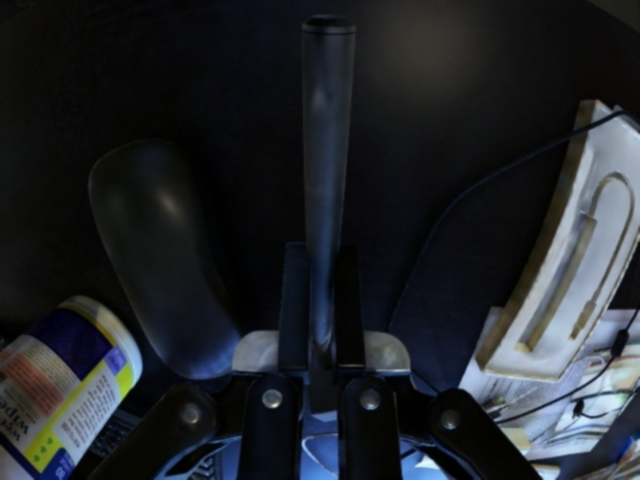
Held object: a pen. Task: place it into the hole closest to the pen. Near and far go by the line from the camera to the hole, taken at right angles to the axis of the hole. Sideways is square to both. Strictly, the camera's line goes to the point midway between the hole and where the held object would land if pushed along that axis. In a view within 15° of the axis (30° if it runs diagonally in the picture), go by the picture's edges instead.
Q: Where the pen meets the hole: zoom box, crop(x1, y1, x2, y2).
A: crop(270, 320, 370, 420)
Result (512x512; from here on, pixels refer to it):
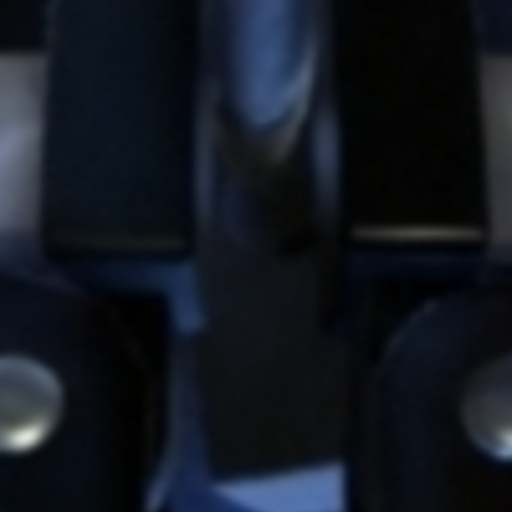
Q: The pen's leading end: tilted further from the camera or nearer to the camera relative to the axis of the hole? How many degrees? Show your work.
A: Leading end at (253, 166)
20 mm back along its center line: (256, 76)
If it were straight, that would be at (217, 98)
The difference has a component of 2.7 px further from the camera
At about 11.17 px/mm, that's 2.7 / 11.17 = 0.2 mm
Its back end leans asin(0.2 / 20) = 1° that way, so its leading end points nearer to the camera
Answer: nearer, 1 degree
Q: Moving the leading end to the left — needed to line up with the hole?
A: no
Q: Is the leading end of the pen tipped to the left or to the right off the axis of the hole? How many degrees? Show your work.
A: Leading end at (253, 166)
20 mm back along its center line: (256, 76)
If it were straight, that would be at (217, 98)
The difference has a component of 45.2 px to the right
At about 12.11 px/mm, that's 45.2 / 12.11 = 3.7 mm
Its back end leans asin(3.7 / 20) = 11° that way, so its leading end points to the left
Answer: left, 11 degrees
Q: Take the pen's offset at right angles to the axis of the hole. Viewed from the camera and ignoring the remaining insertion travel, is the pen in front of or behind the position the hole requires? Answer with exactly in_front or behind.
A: behind
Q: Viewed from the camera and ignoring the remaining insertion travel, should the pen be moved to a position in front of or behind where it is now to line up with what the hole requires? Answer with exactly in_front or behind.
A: in_front
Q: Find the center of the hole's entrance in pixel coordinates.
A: (280, 200)
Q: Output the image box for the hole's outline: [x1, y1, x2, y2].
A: [222, 144, 339, 256]
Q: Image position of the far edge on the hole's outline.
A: (254, 151)
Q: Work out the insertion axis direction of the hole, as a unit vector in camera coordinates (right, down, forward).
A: [0.15, 0.60, 0.79]
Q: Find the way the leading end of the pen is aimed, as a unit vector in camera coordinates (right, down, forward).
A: [-0.01, 0.68, 0.74]
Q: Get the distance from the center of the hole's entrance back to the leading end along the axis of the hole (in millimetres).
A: 2.8 mm
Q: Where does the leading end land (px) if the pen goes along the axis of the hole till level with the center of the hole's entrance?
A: (258, 174)
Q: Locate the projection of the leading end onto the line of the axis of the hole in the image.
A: (276, 192)
